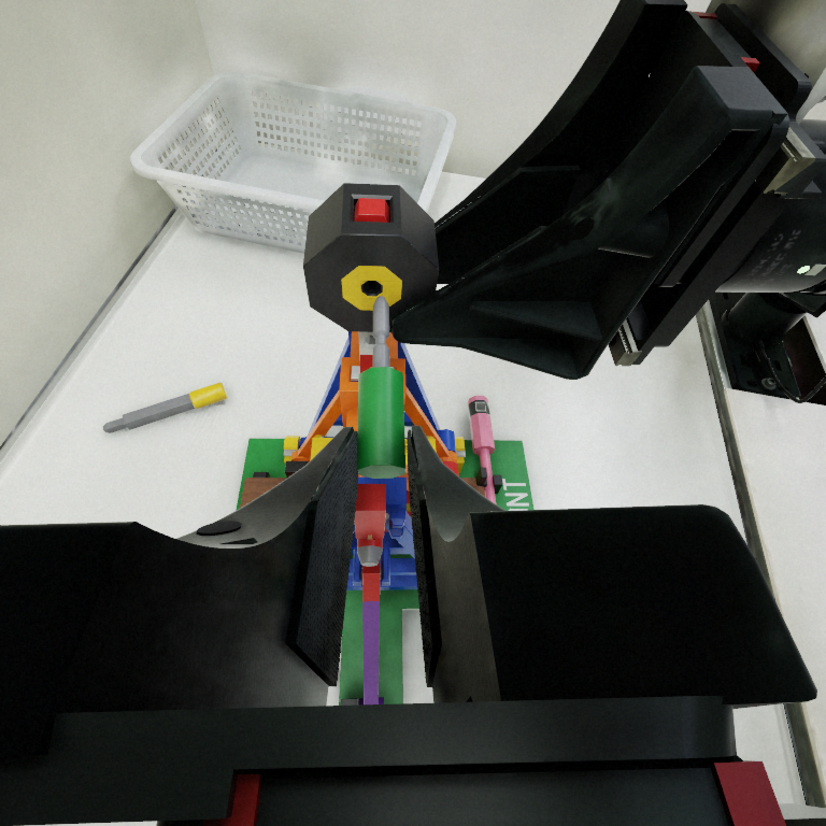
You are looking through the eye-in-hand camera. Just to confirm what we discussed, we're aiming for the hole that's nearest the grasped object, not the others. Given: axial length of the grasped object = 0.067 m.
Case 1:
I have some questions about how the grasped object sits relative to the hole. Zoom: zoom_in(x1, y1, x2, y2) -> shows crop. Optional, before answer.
zoom_in(330, 260, 440, 370)
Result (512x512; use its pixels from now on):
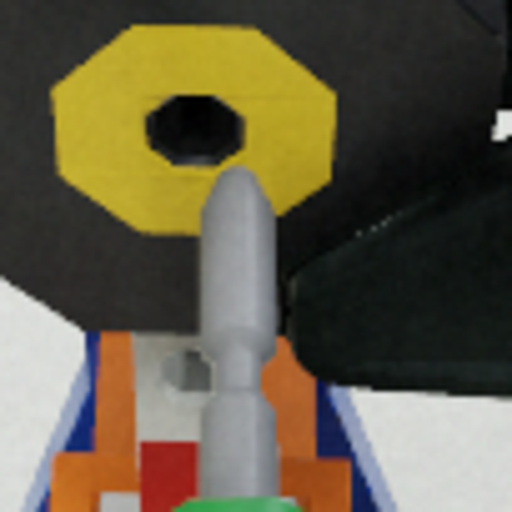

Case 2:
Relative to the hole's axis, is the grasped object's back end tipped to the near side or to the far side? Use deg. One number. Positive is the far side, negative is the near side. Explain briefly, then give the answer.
If it were straight, the grasped object would be seen about 45° from end-on
It's seen about 53° from end-on
Its back end leans 53 - 45 = 8° to the far side, so its leading end points to the near side
=> 8

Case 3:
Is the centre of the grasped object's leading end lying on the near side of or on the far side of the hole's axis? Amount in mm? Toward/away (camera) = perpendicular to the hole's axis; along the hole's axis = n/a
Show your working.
Leading end at [237, 175], hole at [195, 134]
Gap along the axis ≈ 2.9 mm
Pushed straight in, it lands at [236, 149]
Its miss has a component of 13.9 px to the far side
Scale that way ≈ 9.28 px/mm
Offset = 13.9 / 9.28 = 1.5 mm
=> far side, 1.5 mm
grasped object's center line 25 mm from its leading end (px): [238, 448]
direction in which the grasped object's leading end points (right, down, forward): [-0.03, -0.92, 0.40]
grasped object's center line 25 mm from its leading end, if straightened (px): [241, 422]
